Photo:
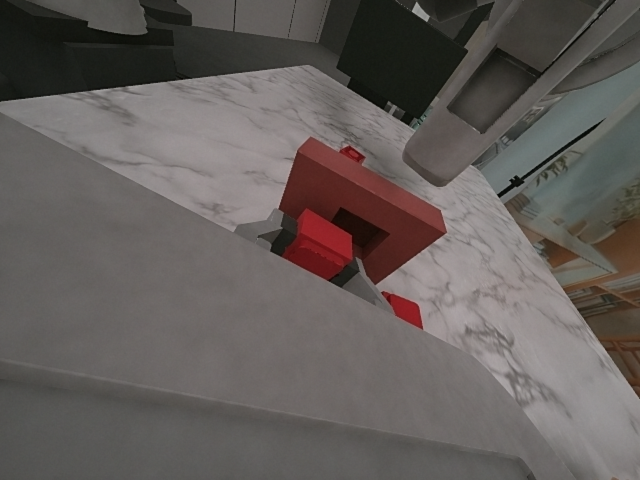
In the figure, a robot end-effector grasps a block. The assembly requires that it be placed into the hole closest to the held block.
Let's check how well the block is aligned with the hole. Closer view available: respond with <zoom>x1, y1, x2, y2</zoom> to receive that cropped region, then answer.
<zoom>250, 120, 470, 340</zoom>
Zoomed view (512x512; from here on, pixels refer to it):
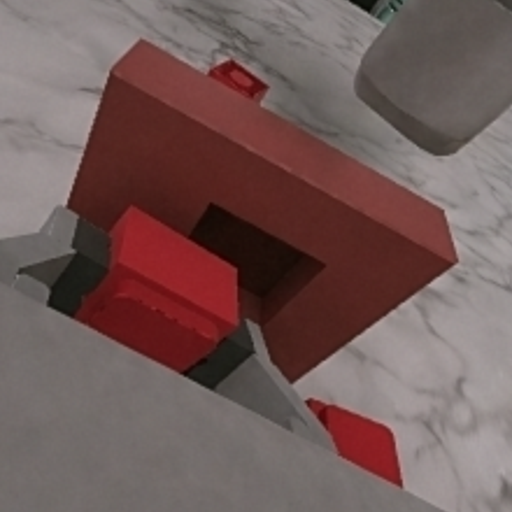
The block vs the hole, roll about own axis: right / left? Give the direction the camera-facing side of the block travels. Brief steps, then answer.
Across its leading end, its midline runs from (98, 245) to (198, 300)
Matched to the hole, that would run from (93, 253) to (205, 293)
So it's rolled about 11° right
So: right
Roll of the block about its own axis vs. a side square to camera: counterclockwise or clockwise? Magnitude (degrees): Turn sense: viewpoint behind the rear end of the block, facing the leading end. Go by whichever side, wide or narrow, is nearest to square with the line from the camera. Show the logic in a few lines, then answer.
Across its leading end, its midline runs from (98, 245) to (198, 300)
Square to the camera, that would run from (90, 264) to (210, 283)
So it's rolled about 27° clockwise
So: 27 degrees clockwise
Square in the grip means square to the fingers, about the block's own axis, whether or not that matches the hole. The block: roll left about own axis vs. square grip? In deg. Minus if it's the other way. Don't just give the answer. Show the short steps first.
Across its leading end, its midline runs from (98, 245) to (198, 300)
Square in the fingers, that would run from (99, 243) to (197, 301)
So it's rolled about 2° left
So: 2
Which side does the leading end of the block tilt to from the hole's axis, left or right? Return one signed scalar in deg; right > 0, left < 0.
-10
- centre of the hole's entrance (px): (236, 274)
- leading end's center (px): (150, 274)
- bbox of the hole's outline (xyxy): [158, 201, 327, 332]
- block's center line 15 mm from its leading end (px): (144, 317)
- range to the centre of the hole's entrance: 12.2 cm
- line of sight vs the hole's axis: 42 degrees
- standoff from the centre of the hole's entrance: 6.4 mm
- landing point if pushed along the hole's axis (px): (157, 258)
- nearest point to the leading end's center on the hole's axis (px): (232, 291)
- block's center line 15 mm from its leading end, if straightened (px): (133, 315)
